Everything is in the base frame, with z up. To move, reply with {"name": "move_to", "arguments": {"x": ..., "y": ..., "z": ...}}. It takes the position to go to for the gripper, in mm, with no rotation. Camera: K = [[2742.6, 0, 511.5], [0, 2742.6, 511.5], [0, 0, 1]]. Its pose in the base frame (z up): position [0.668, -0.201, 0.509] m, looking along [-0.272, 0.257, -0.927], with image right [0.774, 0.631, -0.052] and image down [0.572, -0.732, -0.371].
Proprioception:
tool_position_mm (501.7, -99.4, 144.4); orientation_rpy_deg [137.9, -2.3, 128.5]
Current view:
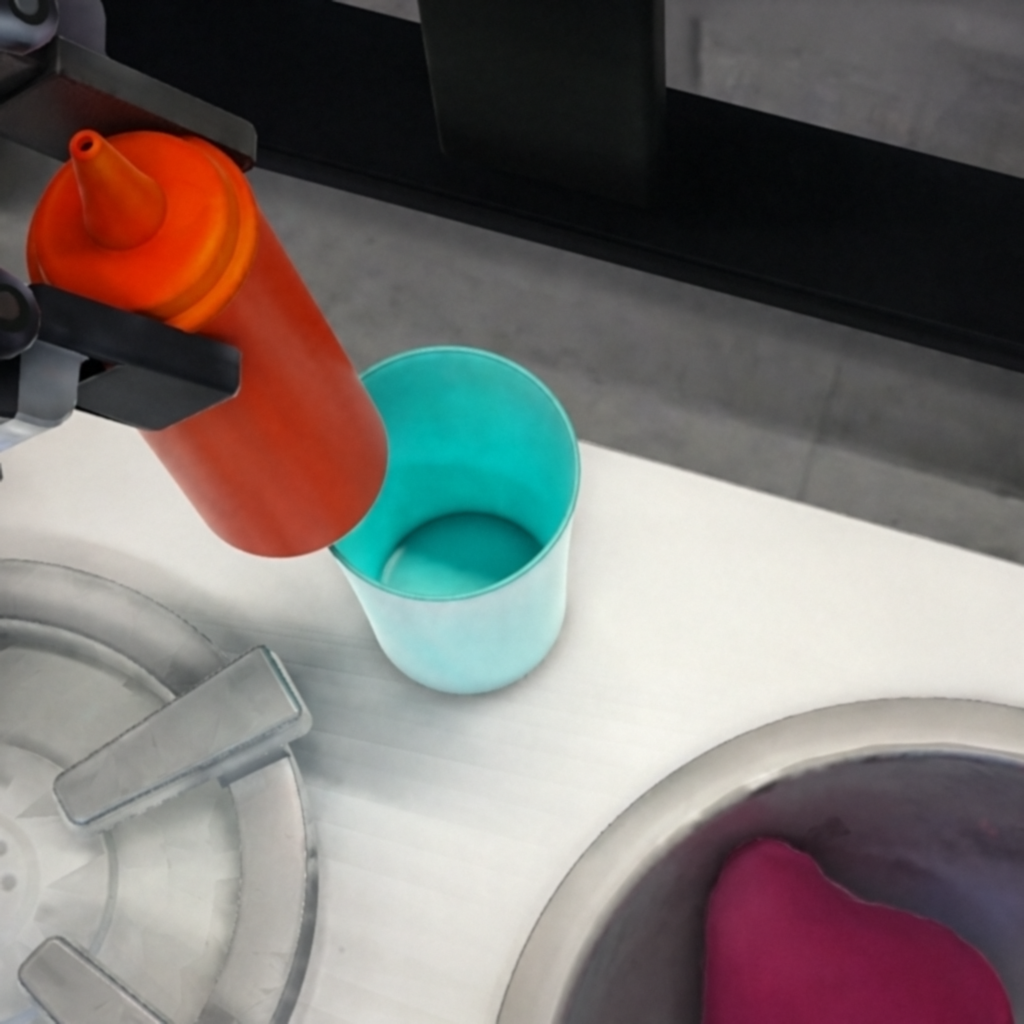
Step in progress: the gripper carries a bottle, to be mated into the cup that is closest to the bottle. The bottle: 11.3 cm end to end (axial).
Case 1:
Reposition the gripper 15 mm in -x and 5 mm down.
{"name": "move_to", "arguments": {"x": 486.7, "y": -99.4, "z": 139.4}}

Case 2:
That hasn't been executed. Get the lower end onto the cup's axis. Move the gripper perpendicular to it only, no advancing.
{"name": "move_to", "arguments": {"x": 521.0, "y": -82.2, "z": 144.4}}
